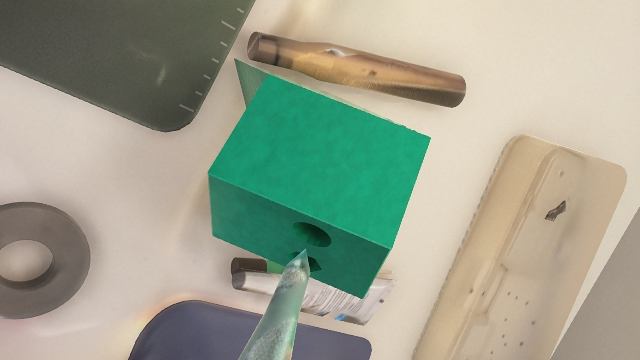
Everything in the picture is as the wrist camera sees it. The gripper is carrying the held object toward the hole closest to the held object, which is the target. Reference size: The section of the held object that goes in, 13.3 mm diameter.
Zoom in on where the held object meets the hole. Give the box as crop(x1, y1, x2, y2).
crop(190, 100, 450, 360)
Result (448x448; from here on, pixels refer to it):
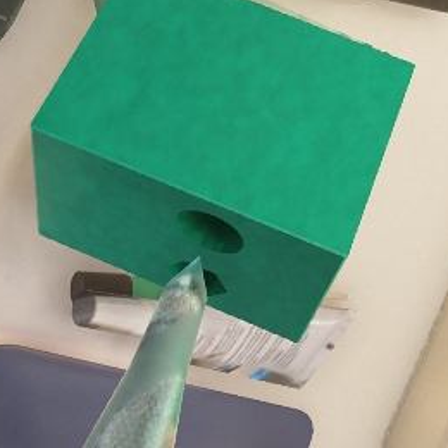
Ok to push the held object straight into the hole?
No. Tilt the held object's rear end 3.8° left and 10.8° farther from the camera, pivoting on its leading end. Move the held object 5.4 mm farther from the camera. Then push it straight in.
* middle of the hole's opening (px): (209, 232)
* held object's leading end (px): (199, 255)
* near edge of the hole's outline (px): (216, 216)
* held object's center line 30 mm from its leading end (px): (151, 391)
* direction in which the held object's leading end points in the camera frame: [0.26, -0.69, 0.68]
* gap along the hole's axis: 7.9 mm
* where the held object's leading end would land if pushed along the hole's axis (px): (215, 221)
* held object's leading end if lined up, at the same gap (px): (194, 265)
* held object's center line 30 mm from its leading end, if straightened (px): (135, 399)
